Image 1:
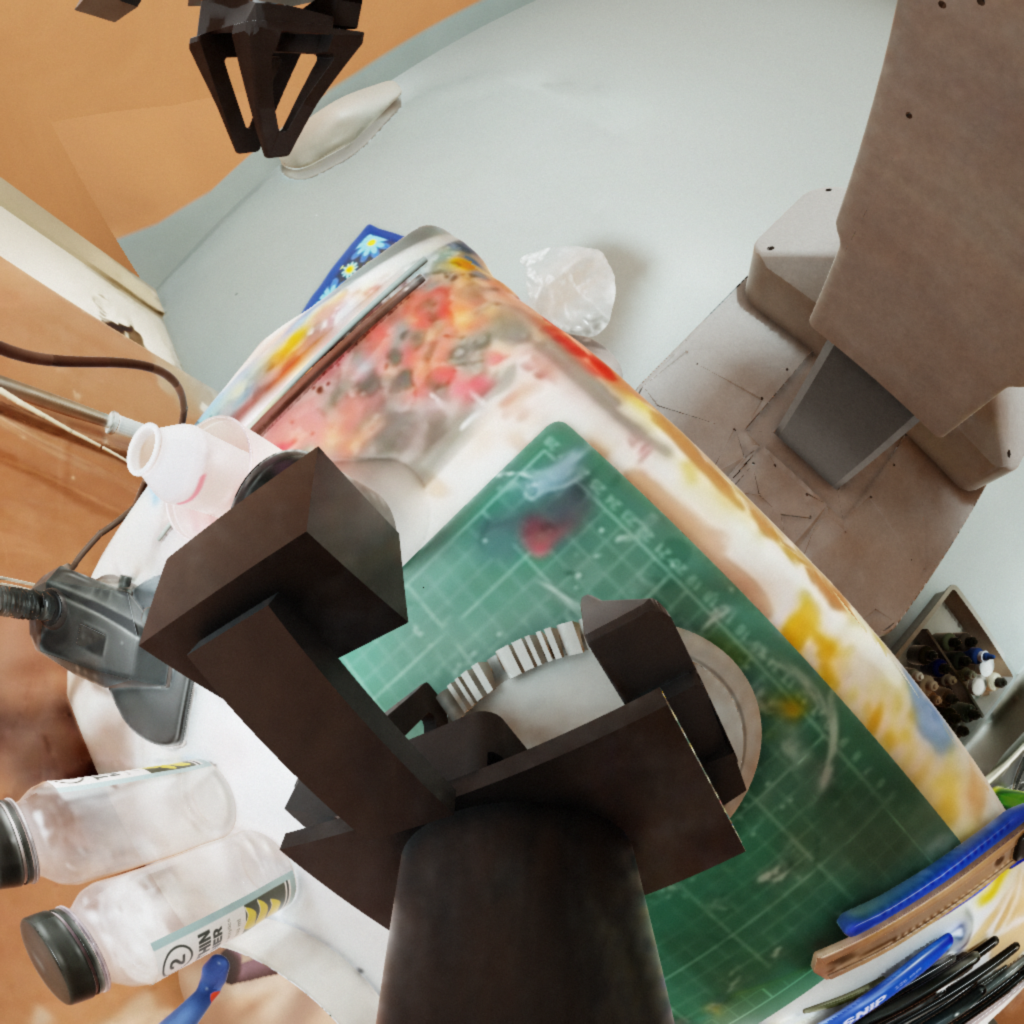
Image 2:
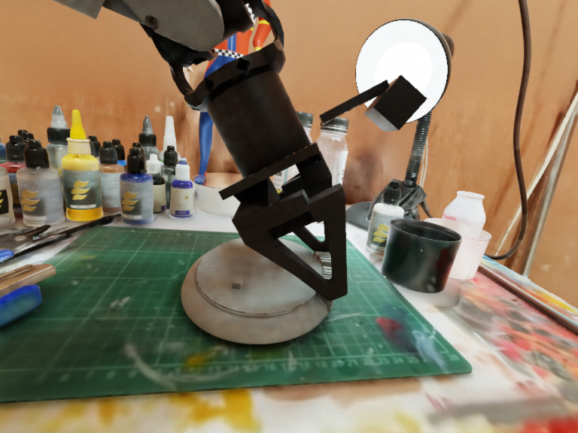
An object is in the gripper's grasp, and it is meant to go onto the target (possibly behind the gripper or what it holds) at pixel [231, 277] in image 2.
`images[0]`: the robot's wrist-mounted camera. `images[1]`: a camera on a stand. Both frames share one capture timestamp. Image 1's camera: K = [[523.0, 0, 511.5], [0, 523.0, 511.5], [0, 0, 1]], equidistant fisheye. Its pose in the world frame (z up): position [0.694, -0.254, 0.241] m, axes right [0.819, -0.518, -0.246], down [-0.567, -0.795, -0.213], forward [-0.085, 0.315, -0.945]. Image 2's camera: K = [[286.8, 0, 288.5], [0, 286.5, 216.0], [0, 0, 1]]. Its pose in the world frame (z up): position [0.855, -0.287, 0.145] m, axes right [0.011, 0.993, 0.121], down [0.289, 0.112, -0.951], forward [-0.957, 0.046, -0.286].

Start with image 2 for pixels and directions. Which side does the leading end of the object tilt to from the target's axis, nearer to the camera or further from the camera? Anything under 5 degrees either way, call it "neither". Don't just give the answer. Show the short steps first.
Leading end at (261, 279)
10 mm back along its center line: (262, 269)
If it were straight, that would be at (262, 269)
The difference has a component of 0.1 px further from the camera
At about 0.57 px/mm, that's 0.1 / 0.57 = 0.2 mm
Its rear end leans asin(0.2 / 10) = 1° that way, so its leading end points nearer to the camera
Final answer: neither

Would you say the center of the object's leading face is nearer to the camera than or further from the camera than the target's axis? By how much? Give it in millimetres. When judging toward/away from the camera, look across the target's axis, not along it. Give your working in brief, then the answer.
Image 2: leading end at (261, 279), target at (231, 277)
Image 1: leading end at (583, 770), target at (603, 823)
Let g be the gap along the axis, d the offset away from image 2's camera, and s the offset to the right in image 2
s ≈ 26.0 mm
In image 2 it looks -1.4 mm out along the axis: 0.87 g + 0.49 d - 0.03 s = -1.4
In image 1 it looks -13.4 mm across the axis (right is positive): -0.67 d - 0.74 s = -13.4
Solving: g = 4.2 mm, d = -8.7 mm
Final answer: nearer, 8.7 mm
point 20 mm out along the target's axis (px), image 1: (599, 840)
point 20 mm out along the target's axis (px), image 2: (232, 255)
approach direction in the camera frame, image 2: [-0.12, 0.95, 0.29]
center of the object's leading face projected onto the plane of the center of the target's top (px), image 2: (261, 284)
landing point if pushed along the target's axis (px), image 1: (584, 767)
